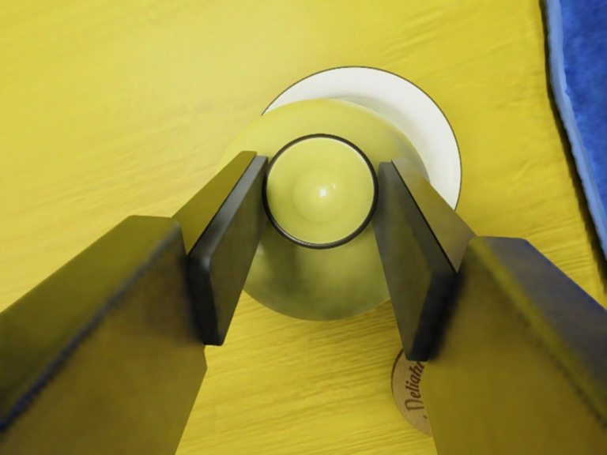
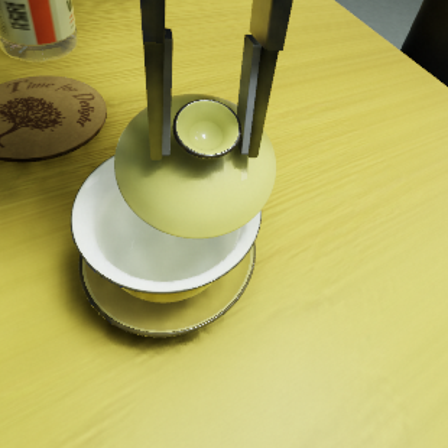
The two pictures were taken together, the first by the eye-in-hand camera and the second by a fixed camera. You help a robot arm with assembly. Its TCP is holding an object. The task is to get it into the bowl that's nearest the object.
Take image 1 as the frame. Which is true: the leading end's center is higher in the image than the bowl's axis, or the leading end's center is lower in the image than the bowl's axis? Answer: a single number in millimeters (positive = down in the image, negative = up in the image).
5.2

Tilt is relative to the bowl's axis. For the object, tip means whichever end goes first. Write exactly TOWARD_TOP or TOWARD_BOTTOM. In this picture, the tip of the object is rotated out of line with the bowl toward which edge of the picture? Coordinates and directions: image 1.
TOWARD_BOTTOM

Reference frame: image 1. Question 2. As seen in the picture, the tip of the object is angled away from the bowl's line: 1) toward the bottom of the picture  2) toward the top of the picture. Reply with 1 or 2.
1
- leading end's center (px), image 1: (319, 207)
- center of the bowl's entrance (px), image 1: (349, 185)
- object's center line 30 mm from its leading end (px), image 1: (319, 191)
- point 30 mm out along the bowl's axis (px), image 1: (358, 194)
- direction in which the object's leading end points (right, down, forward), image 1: [0.05, 0.07, 1.00]
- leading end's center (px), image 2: (199, 160)
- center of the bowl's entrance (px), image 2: (172, 203)
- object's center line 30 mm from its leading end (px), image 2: (207, 128)
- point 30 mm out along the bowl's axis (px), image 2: (173, 163)
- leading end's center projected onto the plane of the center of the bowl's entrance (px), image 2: (196, 193)
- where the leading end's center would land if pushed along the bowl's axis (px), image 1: (319, 197)

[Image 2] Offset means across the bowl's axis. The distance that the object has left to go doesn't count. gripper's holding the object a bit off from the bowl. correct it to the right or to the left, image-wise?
to the left
